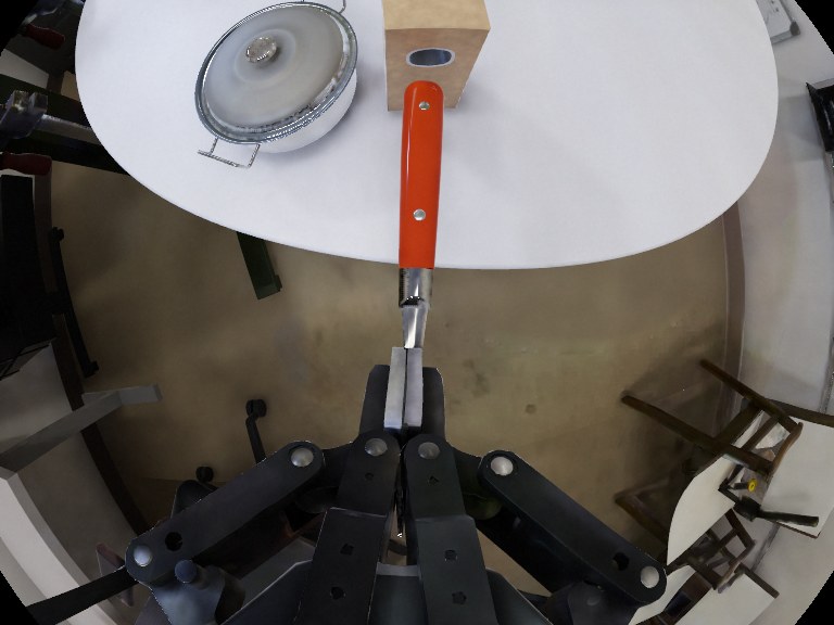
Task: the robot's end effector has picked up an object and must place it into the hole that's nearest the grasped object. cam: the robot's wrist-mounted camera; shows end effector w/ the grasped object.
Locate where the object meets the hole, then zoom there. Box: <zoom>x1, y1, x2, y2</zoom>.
<zoom>310, 0, 540, 230</zoom>
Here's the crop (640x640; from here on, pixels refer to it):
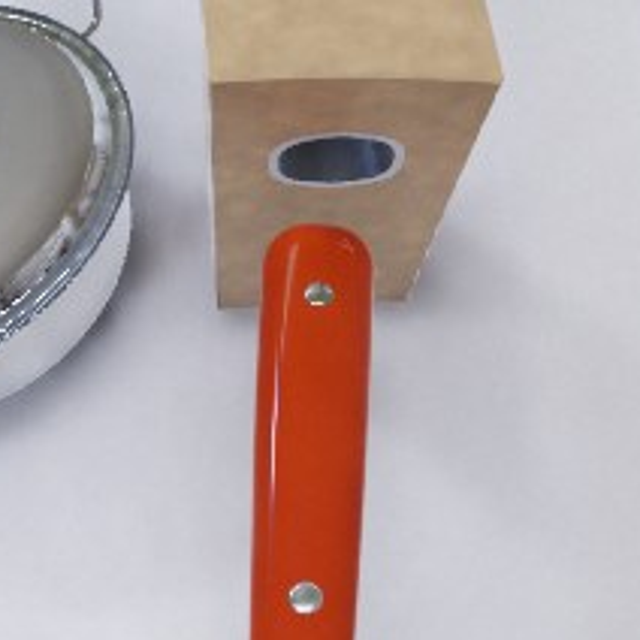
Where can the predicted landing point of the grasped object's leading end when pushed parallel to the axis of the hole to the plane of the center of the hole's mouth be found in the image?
x=312, y=175
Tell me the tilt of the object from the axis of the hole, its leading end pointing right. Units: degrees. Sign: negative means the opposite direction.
7
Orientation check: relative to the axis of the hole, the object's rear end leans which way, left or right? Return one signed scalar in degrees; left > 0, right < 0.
7
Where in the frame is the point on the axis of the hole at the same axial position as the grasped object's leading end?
x=344, y=217
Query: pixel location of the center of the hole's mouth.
x=336, y=160
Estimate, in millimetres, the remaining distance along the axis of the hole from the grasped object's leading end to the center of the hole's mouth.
12 mm
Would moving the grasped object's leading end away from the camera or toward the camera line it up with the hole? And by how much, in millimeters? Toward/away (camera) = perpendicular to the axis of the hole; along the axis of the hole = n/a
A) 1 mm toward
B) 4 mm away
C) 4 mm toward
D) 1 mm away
C
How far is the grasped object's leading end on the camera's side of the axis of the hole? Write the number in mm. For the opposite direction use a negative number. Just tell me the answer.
-4
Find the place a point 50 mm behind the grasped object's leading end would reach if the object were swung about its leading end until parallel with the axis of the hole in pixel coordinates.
x=350, y=512
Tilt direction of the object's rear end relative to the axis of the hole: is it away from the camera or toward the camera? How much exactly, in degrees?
Toward, 11°
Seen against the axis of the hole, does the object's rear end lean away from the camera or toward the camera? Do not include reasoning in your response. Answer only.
Toward
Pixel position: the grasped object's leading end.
x=319, y=231
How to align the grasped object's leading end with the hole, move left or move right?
Right
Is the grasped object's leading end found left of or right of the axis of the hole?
Left
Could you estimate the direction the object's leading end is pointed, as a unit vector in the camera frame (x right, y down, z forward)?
[0.04, -1.00, 0.01]
